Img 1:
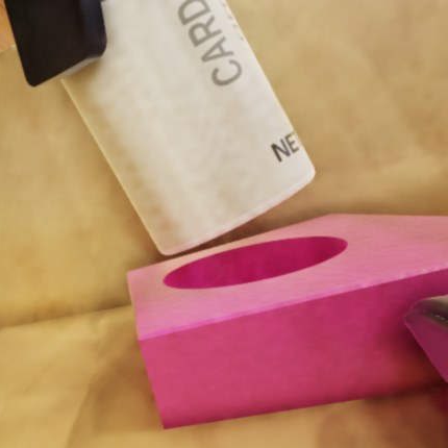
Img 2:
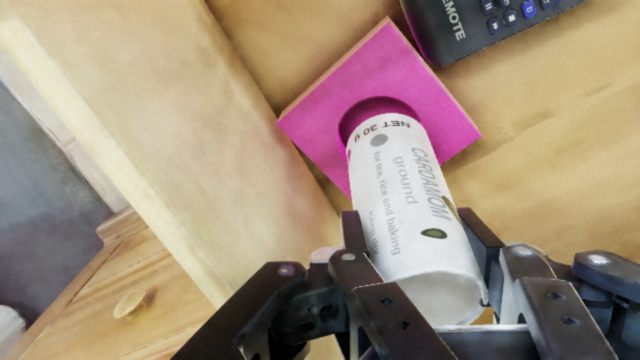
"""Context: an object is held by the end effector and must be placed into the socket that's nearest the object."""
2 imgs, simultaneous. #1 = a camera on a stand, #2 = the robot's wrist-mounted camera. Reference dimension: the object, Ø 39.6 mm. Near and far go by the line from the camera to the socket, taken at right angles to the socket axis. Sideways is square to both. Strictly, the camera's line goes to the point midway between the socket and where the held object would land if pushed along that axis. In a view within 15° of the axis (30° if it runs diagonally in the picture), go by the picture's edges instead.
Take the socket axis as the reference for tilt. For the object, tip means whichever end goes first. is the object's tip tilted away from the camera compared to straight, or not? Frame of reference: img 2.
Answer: no
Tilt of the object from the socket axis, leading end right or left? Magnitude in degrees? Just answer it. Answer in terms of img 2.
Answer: Left, 5.8°
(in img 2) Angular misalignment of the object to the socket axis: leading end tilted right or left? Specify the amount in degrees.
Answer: Left, 5.8°
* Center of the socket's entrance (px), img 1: [244, 261]
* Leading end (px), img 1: [231, 218]
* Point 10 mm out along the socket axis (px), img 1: [236, 226]
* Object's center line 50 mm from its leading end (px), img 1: [137, 50]
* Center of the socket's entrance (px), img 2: [379, 138]
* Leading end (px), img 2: [386, 147]
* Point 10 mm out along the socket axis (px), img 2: [379, 146]
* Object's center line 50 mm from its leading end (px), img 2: [405, 221]
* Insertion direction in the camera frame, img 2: [0.11, -0.46, 0.88]
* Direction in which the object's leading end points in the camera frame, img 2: [-0.03, -0.64, 0.76]
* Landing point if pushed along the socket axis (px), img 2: [385, 137]
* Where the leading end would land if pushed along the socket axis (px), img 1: [241, 264]
